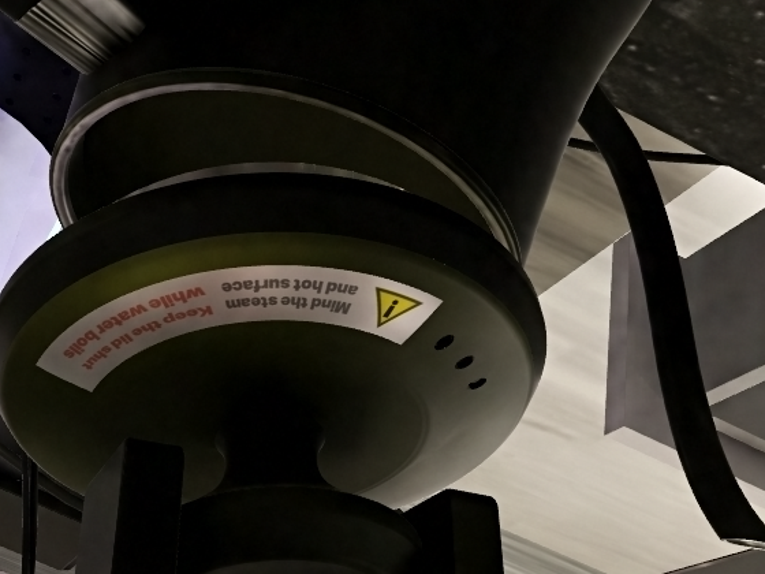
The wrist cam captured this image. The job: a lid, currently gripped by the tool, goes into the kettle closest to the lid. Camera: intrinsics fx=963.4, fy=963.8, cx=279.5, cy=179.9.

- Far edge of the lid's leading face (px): (237, 433)

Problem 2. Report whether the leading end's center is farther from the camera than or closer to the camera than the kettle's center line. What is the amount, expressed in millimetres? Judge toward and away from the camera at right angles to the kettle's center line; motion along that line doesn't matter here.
Closer, 4 mm

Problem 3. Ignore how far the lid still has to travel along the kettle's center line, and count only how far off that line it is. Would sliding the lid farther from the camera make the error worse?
No

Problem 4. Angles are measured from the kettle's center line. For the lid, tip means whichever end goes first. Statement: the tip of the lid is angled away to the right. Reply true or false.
false

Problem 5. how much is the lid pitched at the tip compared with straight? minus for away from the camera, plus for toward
-9.0°

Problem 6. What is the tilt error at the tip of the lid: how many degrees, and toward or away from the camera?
9.0° away from the camera
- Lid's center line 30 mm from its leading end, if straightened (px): (209, 500)
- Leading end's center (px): (265, 318)
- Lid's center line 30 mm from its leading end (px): (272, 497)
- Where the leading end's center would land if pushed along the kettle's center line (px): (288, 244)
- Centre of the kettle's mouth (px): (274, 254)
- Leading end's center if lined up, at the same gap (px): (251, 327)
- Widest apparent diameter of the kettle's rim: 455 px
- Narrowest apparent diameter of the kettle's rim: 256 px
